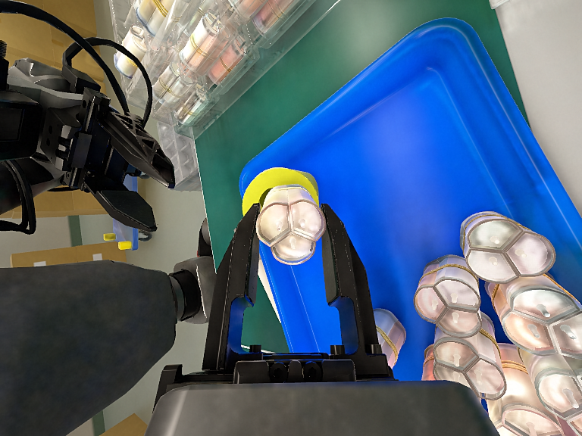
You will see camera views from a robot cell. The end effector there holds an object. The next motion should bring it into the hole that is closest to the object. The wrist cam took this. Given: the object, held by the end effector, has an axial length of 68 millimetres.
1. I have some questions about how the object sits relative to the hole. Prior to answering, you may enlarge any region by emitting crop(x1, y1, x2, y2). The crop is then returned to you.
crop(240, 160, 340, 260)
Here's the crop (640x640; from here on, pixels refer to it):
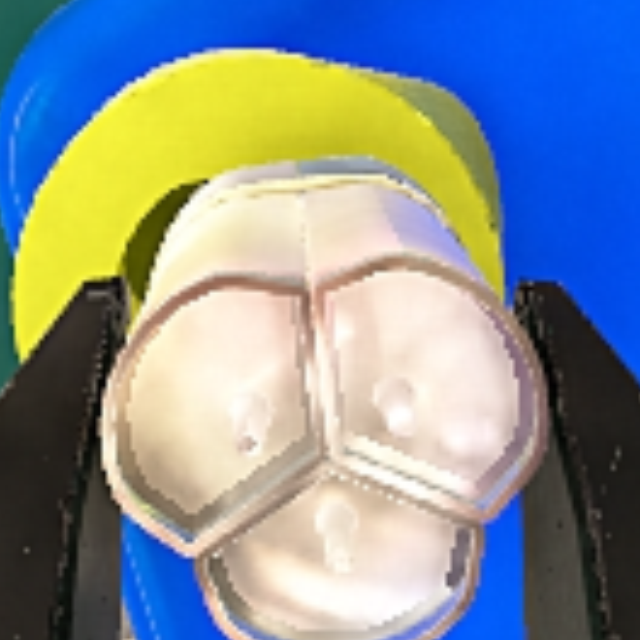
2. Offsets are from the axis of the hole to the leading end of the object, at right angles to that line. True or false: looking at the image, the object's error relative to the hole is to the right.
True
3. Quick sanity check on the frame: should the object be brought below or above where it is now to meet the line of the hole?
Below
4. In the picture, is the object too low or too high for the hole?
It's too high in the picture.
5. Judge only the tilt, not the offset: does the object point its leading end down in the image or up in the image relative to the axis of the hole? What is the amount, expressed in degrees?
down, 0.6°
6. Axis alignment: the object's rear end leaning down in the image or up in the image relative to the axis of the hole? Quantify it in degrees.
up, 0.6°
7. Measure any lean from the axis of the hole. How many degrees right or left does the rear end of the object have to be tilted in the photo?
3.9° right.
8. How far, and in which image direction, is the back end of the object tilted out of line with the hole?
3.9° to the left
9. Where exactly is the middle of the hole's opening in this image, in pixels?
(263, 308)
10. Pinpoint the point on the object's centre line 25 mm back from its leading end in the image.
(317, 351)
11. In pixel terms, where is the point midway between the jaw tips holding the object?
(322, 289)
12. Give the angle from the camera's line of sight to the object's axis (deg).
10.7°
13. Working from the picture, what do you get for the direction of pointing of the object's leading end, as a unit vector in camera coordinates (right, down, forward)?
[-0.03, -0.23, 0.97]
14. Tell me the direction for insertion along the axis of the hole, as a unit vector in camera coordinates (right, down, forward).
[-0.10, -0.24, 0.97]
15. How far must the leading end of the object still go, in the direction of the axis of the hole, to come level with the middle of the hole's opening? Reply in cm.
Can't tell exactly from nearly end-on: probably 0.5 to 2.5 cm. A side view would settle it.
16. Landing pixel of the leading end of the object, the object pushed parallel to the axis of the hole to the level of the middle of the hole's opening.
(300, 280)
